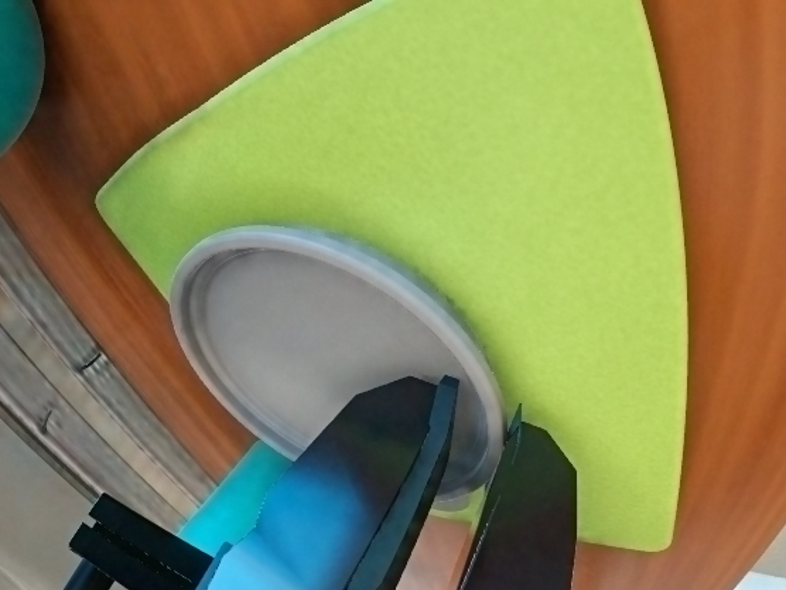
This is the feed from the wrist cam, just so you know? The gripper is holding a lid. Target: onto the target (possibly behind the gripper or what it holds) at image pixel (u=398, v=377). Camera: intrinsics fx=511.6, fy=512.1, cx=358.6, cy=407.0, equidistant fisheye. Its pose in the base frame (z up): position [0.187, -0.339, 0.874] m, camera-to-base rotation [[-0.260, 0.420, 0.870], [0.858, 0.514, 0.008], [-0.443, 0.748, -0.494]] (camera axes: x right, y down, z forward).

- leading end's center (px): [337, 368]
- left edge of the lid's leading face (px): [201, 285]
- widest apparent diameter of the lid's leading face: 335 px
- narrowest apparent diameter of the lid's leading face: 194 px
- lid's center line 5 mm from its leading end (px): [323, 388]
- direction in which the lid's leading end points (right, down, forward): [0.44, -0.74, 0.51]
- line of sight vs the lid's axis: 57°
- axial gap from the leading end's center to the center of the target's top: 2.2 mm
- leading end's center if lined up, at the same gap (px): [392, 386]
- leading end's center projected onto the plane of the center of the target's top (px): [342, 359]

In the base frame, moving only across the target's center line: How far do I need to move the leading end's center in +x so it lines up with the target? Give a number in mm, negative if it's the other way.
-4.2

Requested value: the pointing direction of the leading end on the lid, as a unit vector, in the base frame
[0.02, 0.00, -1.00]

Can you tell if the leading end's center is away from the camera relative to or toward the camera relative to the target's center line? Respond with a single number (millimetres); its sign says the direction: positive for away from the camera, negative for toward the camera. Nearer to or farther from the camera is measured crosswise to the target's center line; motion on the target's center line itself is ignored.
4.4

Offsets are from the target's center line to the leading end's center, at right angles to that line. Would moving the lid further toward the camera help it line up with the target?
Yes

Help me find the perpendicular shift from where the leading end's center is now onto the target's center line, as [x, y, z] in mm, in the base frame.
[-4.2, 10.1, 0.0]

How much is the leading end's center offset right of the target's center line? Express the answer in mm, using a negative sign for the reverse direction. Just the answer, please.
-10.0

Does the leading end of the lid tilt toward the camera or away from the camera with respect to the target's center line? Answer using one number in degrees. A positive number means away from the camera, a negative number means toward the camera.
1

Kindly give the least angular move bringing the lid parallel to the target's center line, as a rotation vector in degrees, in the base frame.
[0, 1, 0]
